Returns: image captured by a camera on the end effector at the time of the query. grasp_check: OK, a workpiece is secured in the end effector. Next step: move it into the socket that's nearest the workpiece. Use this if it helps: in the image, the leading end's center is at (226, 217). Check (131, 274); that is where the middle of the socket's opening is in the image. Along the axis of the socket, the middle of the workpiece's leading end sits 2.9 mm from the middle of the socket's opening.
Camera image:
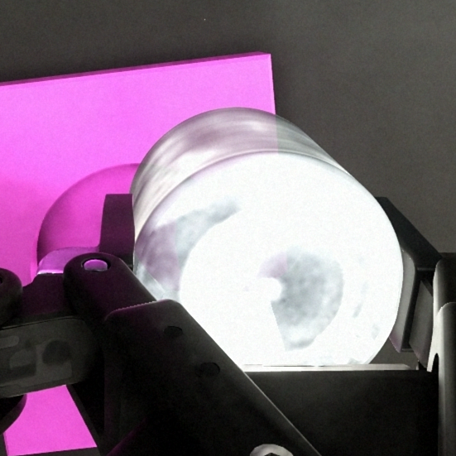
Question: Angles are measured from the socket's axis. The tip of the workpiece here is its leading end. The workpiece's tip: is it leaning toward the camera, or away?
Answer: toward
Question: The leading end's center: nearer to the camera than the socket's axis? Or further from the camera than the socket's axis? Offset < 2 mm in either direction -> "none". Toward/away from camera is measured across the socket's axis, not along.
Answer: Nearer
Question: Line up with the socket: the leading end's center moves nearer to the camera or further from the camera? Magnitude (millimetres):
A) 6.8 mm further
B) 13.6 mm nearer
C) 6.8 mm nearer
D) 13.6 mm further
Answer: D
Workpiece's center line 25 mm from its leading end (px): (240, 252)
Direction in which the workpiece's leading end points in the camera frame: [-0.03, -0.26, 0.96]
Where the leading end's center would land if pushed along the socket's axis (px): (225, 214)
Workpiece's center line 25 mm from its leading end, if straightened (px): (238, 246)
